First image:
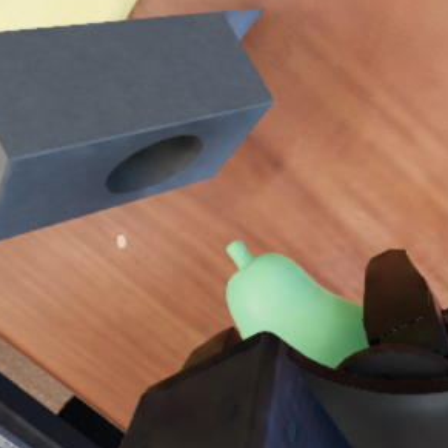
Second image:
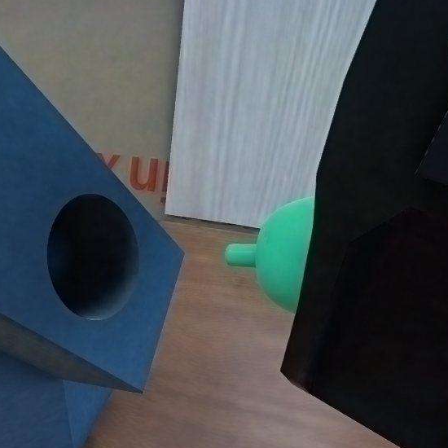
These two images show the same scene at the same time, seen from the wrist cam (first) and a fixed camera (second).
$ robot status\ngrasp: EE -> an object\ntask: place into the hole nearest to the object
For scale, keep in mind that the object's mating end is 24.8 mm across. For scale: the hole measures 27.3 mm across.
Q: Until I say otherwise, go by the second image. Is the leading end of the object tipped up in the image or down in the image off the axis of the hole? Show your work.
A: Leading end at [227, 255]
10 mm back along its center line: [279, 256]
If it were straight, that would be at [277, 251]
The difference has a component of 5.2 px down in the image
At about 5.54 px/mm, that's 5.2 / 5.54 = 0.9 mm
Its rear end leans asin(0.9 / 10) = 5° that way, so its leading end points up in the image
Answer: Up
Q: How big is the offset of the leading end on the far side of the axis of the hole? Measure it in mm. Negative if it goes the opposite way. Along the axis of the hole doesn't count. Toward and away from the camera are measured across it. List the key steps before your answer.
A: The second image: leading end at [227, 255], hole at [98, 256]
The first image: leading end at [231, 243], hole at [155, 165]
Let g be the gap along the axis, d the offset away from the second image's camera, and s the offset downward in the second image
s ≈ 1.6 mm
In the second image it looks 24.4 mm out along the axis: 0.71 g + 0.71 d - 0.01 s = 24.4
In the first image it looks 7.4 mm across the axis (right is positive): 1.0 d + 0.06 s = 7.4
Solving: g = 27.1 mm, d = 7.3 mm
Answer: 7.3
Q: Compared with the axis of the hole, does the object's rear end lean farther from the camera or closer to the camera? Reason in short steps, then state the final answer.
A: If it were straight, the object would be seen about 63° from end-on
It's seen about 70° from end-on
Its rear end leans 70 - 63 = 7° farther from the camera, so its leading end points closer to the camera
Answer: Farther
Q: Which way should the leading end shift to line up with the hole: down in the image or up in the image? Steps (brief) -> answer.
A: Leading end at [227, 255], hole at [98, 256]
Gap along the axis ≈ 27.3 mm
Pushed straight in, it lands at [122, 262]
Its miss has a component of 7.1 px down in the image
Scale that way ≈ 4.44 px/mm
Offset = 7.1 / 4.44 = 1.6 mm
Answer: Up
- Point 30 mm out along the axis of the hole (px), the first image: [210, 265]
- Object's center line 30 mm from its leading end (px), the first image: [300, 339]
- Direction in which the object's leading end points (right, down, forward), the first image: [-0.58, -0.81, 0.03]
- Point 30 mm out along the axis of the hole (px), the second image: [221, 246]
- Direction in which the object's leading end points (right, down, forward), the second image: [-0.88, -0.03, 0.47]
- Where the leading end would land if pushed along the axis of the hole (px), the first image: [182, 153]
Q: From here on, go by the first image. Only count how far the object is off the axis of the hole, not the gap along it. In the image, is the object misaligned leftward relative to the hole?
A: No
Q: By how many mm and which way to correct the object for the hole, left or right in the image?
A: 7.4 mm left
